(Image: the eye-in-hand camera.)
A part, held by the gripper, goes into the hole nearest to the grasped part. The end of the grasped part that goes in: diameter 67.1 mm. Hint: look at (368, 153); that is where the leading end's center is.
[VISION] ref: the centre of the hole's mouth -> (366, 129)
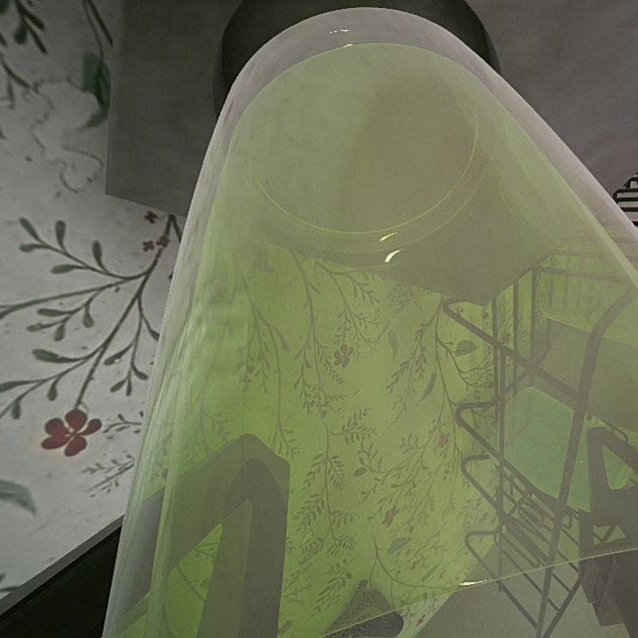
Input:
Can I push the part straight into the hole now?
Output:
Not yet. Swing the part's back end 6 deg left and 5 deg towards the camera, pivoting on its leading end. Then push it straight in.

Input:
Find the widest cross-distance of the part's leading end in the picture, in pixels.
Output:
274

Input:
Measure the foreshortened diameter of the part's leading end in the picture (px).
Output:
235

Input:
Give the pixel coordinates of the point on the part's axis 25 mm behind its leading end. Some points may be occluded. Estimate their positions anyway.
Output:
(388, 235)

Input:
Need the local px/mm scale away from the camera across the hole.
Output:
3.8

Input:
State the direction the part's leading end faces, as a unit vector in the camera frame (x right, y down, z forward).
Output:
[-0.23, -0.85, 0.46]

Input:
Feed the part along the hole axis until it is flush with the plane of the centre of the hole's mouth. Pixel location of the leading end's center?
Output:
(365, 127)

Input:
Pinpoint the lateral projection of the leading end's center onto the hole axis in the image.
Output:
(369, 155)
